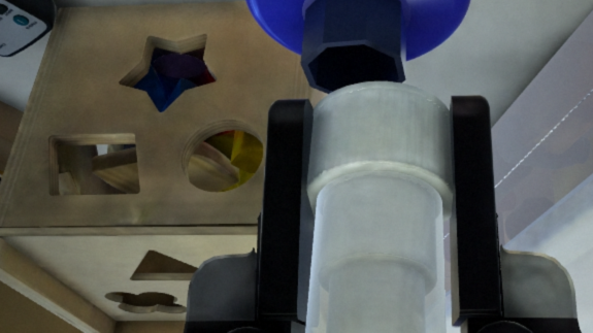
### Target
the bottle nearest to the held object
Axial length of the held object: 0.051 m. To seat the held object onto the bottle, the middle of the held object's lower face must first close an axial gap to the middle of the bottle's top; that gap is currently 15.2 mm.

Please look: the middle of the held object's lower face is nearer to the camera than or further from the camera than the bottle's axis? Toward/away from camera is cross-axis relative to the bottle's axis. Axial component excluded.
Nearer

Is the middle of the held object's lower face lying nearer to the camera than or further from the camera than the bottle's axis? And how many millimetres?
Nearer, 3.2 mm
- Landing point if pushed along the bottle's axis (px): [382, 63]

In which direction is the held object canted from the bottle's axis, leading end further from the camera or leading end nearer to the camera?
Further

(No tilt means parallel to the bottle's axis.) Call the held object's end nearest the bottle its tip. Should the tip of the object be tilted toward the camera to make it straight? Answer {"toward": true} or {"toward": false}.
{"toward": true}
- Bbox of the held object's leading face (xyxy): [309, 80, 454, 168]

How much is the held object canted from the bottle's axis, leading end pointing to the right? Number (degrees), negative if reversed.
+1

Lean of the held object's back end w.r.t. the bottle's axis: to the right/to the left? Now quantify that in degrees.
Left, 1°
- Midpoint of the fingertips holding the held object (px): [380, 112]
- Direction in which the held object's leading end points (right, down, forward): [0.02, -0.78, 0.62]
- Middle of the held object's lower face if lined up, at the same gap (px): [351, 135]
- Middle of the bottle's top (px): [354, 71]
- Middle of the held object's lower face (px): [381, 127]
